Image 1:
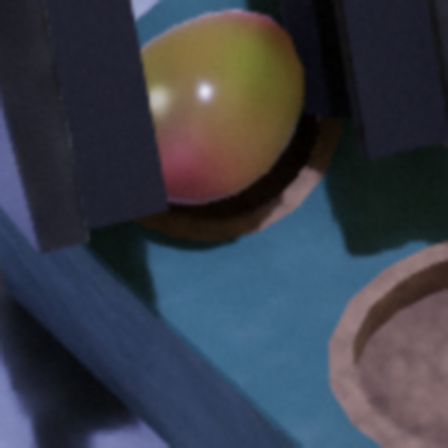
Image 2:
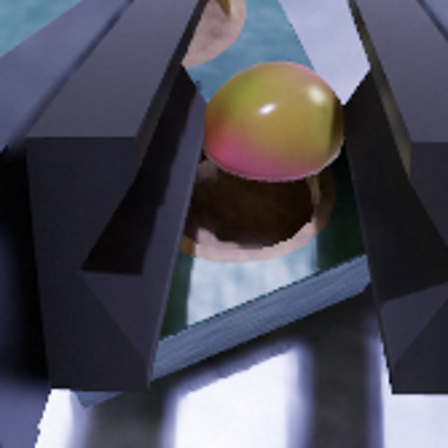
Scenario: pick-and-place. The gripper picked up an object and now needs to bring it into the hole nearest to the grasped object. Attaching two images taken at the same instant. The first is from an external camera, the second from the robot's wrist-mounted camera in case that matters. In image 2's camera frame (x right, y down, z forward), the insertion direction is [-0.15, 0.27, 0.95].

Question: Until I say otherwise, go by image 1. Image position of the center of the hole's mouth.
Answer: [218, 126]

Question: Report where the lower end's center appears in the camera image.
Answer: [208, 114]

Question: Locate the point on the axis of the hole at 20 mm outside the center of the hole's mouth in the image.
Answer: [210, 14]

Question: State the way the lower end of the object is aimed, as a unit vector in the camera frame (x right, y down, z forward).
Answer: [0.29, 0.46, 0.84]

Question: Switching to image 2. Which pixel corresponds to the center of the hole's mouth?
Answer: [245, 193]

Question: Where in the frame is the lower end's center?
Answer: [268, 133]

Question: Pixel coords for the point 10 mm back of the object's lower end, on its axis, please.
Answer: [289, 98]

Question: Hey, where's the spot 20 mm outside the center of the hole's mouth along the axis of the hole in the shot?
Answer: [258, 137]

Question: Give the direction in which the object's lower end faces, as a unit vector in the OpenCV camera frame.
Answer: [-0.30, 0.32, 0.90]

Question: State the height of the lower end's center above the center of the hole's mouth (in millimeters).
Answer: 11.0

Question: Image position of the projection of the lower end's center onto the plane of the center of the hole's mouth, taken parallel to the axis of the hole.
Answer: [260, 164]

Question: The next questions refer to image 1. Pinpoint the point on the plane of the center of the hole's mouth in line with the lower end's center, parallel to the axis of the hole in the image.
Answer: [212, 173]

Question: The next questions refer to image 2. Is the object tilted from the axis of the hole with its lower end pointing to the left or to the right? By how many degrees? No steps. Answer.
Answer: 8 deg left

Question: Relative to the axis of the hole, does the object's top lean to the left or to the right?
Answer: Right

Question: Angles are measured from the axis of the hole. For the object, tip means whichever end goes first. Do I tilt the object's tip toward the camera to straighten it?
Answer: No.

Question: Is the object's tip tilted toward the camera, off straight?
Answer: Yes.

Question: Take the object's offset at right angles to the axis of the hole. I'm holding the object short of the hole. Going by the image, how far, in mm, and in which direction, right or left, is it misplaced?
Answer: 1.1 mm, right

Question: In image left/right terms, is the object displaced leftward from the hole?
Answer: No

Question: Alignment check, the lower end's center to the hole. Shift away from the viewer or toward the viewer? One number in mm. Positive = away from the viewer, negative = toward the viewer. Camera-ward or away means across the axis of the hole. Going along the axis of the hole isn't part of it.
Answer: -5.1
